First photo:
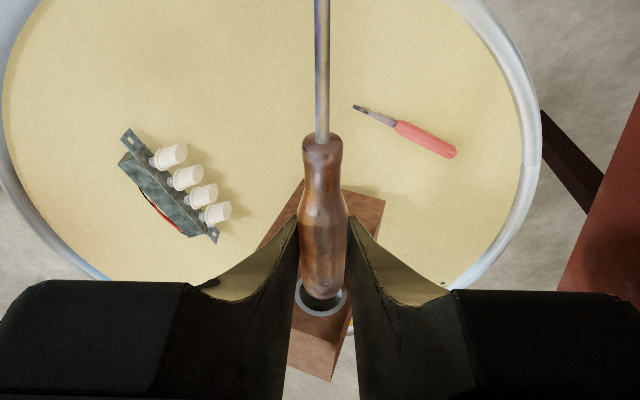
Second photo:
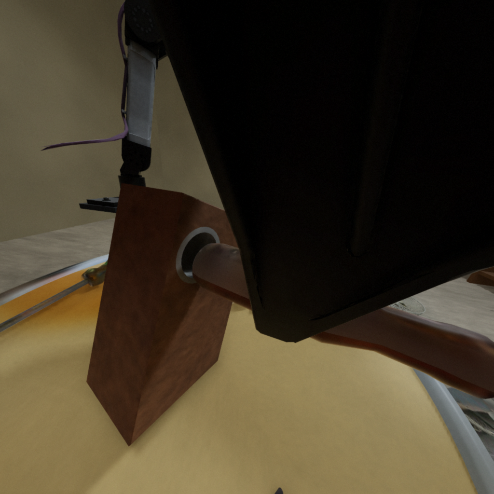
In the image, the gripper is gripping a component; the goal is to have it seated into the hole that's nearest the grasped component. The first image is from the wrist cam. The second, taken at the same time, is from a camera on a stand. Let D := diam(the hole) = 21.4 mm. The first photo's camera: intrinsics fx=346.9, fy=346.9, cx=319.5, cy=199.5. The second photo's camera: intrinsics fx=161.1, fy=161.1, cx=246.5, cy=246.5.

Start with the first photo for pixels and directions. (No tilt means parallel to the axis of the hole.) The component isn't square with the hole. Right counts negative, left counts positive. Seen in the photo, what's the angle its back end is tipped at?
3°
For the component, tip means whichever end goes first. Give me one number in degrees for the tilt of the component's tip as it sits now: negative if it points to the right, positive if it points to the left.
-3°
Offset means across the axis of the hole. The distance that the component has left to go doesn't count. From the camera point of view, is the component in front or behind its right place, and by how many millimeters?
Behind, 2.2 mm
